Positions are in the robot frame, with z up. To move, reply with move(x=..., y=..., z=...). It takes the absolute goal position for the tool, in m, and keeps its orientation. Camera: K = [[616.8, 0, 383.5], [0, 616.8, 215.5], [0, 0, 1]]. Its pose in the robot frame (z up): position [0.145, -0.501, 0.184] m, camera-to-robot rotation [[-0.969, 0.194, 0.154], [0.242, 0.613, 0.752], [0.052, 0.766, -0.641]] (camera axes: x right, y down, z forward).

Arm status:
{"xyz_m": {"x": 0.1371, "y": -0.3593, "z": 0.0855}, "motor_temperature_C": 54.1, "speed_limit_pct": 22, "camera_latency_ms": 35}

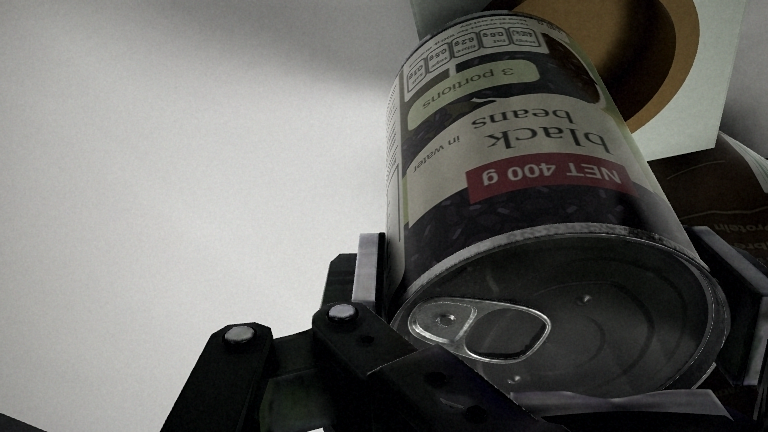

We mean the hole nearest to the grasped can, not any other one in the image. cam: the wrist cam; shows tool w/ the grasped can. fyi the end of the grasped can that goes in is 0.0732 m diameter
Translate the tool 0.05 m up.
move(x=0.1371, y=-0.3593, z=0.1355)
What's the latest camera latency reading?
35 ms
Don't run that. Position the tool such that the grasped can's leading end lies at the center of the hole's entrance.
move(x=0.1054, y=-0.3532, z=0.0696)
